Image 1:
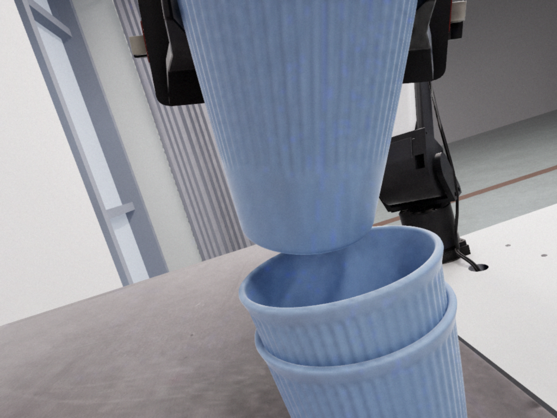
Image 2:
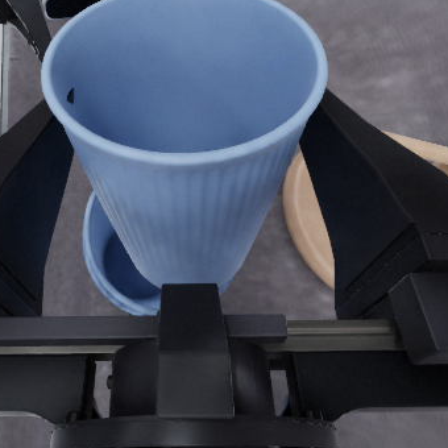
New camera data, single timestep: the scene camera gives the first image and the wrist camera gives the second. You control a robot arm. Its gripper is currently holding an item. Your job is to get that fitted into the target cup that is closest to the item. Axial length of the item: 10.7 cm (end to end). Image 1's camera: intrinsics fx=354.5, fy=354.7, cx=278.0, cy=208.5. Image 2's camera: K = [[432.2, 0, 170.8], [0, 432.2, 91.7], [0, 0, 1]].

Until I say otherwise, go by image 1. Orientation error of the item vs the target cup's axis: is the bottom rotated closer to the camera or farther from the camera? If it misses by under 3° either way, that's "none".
Farther
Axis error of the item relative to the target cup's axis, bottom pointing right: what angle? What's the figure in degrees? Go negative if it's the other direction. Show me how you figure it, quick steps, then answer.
Bottom at [306, 219]
50 mm back along its center line: [300, 99]
If it were straight, that would be at [272, 104]
The difference has a component of 28.3 px right
At about 2.59 px/mm, that's 28.3 / 2.59 = 10.9 mm
Its upper end leans asin(10.9 / 50) = 13° that way, so its bottom points left
Answer: -13
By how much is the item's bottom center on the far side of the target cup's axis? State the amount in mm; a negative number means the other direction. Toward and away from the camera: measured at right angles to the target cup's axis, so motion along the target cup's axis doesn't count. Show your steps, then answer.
Image 1: bottom at [306, 219], target cup at [334, 259]
Image 2: bottom at [187, 234], target cup at [167, 224]
Let g be the gap along the axis, d the offset away from image 1's camera, and s the offset to the right in image 1
s ≈ -6.5 mm
In image 1 it looks 19.2 mm out along the axis: 0.95 g + 0.31 d + 0.01 s = 19.2
In image 2 it looks 2.6 mm out along the axis: 0.29 g - 0.76 d - 0.59 s = 2.6
Solving: g = 17.6 mm, d = 8.3 mm
Answer: 8.3
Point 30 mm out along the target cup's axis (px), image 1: [314, 189]
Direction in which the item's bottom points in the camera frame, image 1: [0.07, 0.90, 0.44]
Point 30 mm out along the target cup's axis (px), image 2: [179, 208]
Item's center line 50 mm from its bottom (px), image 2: [185, 168]
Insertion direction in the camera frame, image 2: [-0.19, 0.49, 0.85]
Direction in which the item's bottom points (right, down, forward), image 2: [0.04, 0.73, 0.68]
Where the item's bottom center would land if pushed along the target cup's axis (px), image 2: [179, 241]
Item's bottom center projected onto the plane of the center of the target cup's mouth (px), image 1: [317, 257]
